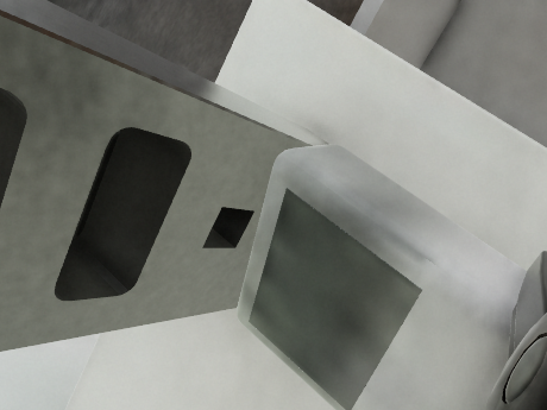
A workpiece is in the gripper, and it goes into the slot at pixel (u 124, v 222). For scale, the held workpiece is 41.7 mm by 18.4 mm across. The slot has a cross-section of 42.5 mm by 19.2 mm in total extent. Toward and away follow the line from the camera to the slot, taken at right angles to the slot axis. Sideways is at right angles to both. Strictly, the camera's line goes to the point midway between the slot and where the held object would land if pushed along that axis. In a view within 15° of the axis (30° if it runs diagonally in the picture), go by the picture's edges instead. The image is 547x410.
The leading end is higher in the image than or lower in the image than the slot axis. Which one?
higher
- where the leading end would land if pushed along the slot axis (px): [184, 157]
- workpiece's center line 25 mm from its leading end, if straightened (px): [370, 306]
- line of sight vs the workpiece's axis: 59°
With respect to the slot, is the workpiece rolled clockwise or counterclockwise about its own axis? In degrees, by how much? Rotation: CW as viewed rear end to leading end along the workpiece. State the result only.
counterclockwise, 19°
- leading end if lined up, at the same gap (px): [215, 305]
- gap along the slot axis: 30 mm
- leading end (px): [278, 232]
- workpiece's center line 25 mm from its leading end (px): [370, 306]
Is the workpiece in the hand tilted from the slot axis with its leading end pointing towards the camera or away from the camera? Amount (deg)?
0°
